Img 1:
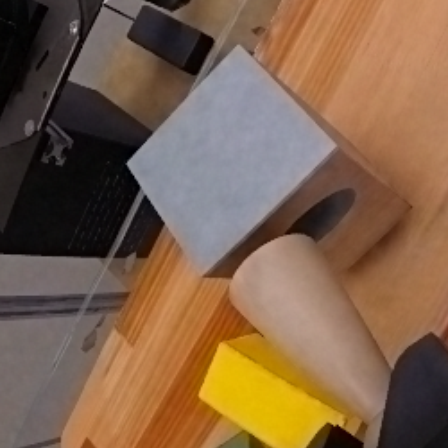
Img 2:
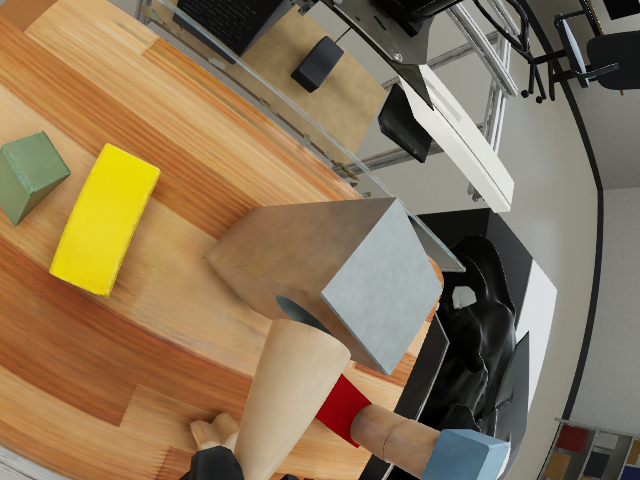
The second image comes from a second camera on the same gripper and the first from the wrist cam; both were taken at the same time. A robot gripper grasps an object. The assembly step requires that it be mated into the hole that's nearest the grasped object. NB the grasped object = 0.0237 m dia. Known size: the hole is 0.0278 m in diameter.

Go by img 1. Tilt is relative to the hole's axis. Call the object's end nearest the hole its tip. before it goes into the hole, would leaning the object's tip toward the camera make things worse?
no
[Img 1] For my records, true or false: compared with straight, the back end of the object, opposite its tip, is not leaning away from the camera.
True
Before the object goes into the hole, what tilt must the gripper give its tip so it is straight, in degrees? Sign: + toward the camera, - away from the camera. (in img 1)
+16°
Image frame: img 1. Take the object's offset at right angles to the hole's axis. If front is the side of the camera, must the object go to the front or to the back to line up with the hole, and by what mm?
To the back, 19 mm.
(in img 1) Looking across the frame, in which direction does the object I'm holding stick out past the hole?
To the left.
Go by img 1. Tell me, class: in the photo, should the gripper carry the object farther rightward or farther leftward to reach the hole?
It should carry it farther rightward.
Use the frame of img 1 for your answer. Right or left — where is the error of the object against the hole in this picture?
Left
